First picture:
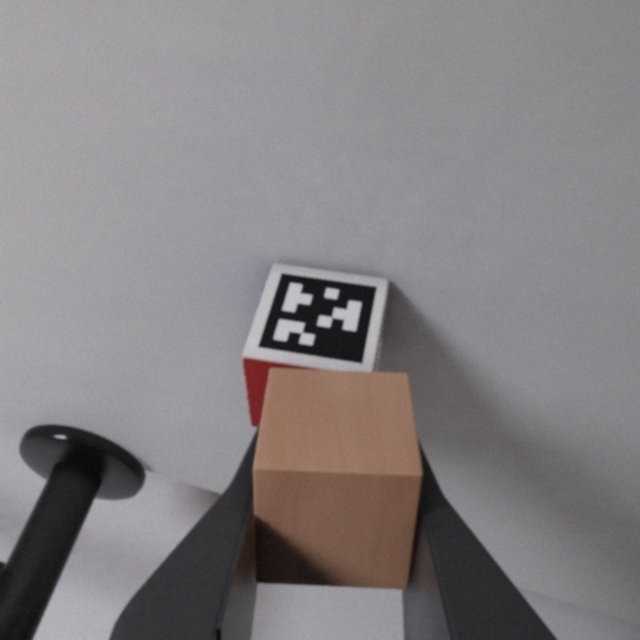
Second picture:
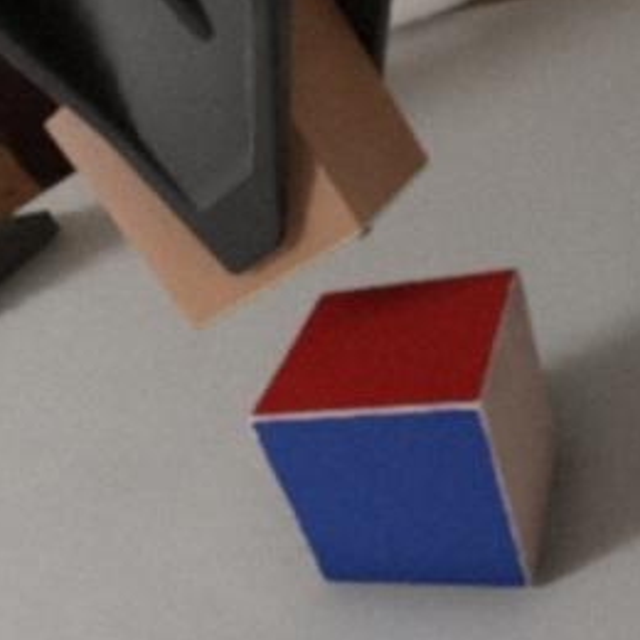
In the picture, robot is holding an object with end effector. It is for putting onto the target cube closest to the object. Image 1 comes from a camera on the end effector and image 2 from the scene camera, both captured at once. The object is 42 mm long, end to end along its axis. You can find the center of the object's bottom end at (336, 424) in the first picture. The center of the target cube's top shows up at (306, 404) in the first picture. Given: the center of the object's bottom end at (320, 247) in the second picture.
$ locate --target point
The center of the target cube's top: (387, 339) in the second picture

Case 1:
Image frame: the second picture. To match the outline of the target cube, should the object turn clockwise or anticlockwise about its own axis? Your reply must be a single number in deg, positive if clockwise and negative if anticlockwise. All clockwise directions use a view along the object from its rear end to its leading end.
0.8
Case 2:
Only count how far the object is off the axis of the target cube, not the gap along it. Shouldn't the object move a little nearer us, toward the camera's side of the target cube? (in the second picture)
Yes
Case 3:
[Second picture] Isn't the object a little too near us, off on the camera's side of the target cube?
No
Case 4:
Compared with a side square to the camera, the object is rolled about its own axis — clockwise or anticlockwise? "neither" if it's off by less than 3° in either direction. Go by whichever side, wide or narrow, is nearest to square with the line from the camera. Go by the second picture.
clockwise
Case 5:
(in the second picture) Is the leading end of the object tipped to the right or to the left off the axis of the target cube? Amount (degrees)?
14.1° right
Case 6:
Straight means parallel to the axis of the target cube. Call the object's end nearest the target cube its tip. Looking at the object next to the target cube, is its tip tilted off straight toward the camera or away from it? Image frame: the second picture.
Its tip is tilted off toward the camera.
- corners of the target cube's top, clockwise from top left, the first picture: (239, 355), (372, 376), (364, 447), (249, 427)
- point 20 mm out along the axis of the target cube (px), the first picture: (292, 458)
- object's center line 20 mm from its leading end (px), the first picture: (335, 470)
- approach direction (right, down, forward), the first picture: [0.19, -0.74, 0.64]
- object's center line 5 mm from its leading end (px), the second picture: (305, 224)
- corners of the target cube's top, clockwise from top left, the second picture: (319, 291), (520, 264), (482, 404), (243, 419)
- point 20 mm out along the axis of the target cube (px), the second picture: (353, 236)
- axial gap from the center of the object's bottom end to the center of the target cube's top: 13 mm
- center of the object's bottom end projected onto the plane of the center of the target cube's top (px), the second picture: (342, 309)
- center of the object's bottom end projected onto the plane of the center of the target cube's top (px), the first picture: (343, 387)
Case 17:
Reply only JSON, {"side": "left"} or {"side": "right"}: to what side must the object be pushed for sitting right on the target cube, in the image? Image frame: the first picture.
{"side": "left"}
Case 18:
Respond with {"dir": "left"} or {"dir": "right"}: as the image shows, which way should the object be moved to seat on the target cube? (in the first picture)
{"dir": "left"}
